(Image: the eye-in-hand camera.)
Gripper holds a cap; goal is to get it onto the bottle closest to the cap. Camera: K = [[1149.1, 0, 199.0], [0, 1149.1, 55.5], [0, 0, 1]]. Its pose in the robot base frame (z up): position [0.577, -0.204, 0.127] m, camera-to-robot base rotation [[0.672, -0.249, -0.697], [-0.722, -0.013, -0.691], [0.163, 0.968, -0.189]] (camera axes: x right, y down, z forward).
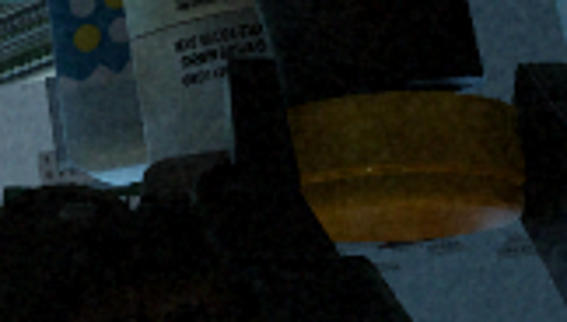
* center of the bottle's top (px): (382, 102)
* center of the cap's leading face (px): (384, 126)
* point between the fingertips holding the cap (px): (388, 119)
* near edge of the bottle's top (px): (379, 88)
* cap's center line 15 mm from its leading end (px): (392, 224)
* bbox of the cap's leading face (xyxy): [254, 91, 519, 154]
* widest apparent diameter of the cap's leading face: 265 px
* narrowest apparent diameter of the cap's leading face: 60 px
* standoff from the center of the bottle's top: 3.7 mm
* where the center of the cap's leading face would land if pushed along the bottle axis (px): (380, 102)

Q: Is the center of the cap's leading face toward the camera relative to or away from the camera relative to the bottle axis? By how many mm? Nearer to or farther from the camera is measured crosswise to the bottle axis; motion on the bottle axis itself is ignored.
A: Can't tell exactly from this view: probably between 8.0 mm toward and 10.0 mm away. I'd look again from closer, or from another side.

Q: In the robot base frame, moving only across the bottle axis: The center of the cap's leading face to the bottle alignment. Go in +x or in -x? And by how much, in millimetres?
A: +x, 0.3 mm

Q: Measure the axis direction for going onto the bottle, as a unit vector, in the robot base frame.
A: [0.00, 0.00, -1.00]

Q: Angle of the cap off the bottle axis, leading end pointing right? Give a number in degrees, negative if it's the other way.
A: +6

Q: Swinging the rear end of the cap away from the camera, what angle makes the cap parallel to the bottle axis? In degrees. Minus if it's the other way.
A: +7

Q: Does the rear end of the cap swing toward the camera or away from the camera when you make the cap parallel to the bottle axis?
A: away
